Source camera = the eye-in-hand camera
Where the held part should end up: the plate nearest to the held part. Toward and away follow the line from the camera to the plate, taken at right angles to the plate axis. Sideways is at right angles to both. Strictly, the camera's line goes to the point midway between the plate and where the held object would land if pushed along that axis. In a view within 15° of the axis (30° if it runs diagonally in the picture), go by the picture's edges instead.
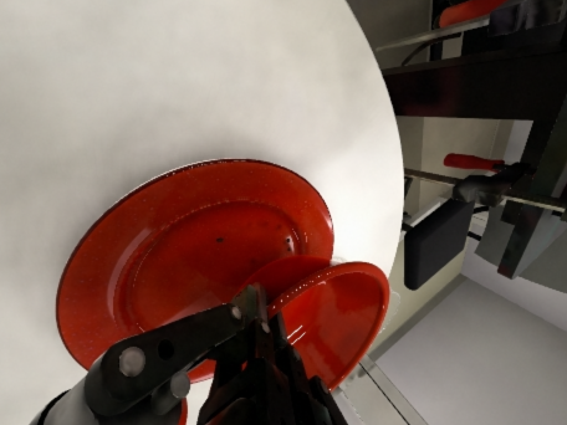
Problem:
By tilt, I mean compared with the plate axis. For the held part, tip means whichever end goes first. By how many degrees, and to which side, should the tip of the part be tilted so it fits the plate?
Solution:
2° to the right
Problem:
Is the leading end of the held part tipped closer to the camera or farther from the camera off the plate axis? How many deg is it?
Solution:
farther, 1°
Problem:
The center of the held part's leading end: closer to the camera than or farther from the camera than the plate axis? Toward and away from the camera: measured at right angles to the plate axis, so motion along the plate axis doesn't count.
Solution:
farther
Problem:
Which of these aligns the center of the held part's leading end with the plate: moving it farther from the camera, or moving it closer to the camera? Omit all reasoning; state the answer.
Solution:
closer
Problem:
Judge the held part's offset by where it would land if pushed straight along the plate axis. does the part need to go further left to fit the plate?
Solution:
yes
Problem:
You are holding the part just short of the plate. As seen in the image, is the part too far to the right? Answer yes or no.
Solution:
Yes
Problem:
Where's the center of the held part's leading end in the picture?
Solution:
[277, 299]
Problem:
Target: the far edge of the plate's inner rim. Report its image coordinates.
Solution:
[273, 337]
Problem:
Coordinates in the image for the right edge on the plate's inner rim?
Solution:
[328, 231]
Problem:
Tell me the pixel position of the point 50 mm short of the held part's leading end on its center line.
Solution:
[308, 343]
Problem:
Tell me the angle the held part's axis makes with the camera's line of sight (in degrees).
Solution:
54°
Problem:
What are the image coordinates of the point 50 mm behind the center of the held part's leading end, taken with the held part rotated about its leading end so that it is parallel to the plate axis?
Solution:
[306, 345]
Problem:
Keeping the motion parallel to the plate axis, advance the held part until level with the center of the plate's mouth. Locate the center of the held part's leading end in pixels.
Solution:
[266, 282]
